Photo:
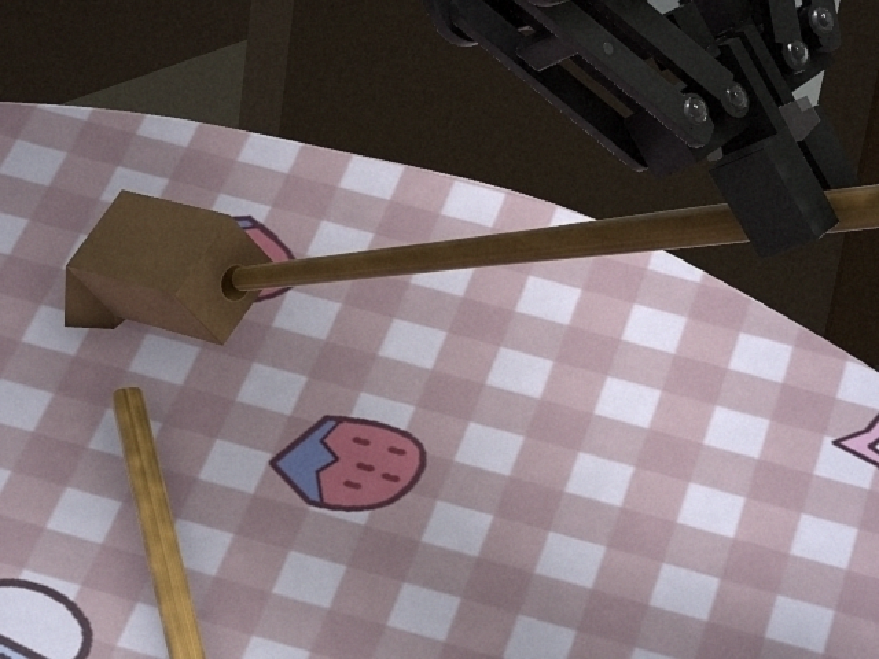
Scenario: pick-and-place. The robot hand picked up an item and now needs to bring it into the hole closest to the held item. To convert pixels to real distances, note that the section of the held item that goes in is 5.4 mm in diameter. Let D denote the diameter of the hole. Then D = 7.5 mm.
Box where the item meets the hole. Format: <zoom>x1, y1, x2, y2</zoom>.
<zoom>200, 150, 360, 310</zoom>
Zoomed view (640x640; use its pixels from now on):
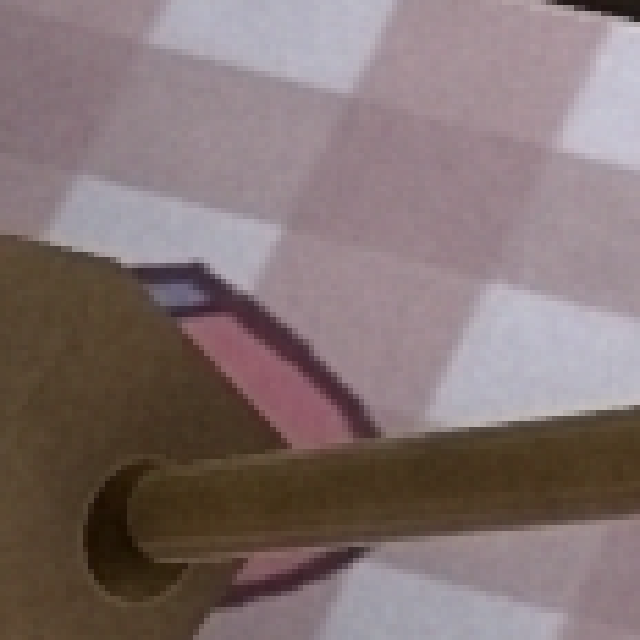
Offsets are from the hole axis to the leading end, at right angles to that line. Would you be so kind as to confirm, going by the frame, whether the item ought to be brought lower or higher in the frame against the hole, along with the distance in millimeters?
Lower, 0.9 mm
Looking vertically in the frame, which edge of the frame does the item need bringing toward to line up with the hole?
The bottom edge
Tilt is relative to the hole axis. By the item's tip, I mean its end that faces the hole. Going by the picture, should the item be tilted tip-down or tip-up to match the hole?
tip-up
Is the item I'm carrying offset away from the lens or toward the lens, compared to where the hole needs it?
It's offset toward the lens.
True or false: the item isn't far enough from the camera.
True
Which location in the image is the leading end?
(152, 517)
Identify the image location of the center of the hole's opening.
(141, 531)
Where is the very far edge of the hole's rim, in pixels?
(196, 545)
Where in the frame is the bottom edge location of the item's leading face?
(147, 564)
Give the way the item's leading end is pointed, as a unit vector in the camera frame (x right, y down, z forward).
[-0.69, 0.06, 0.72]
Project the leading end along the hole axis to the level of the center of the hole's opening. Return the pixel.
(122, 509)
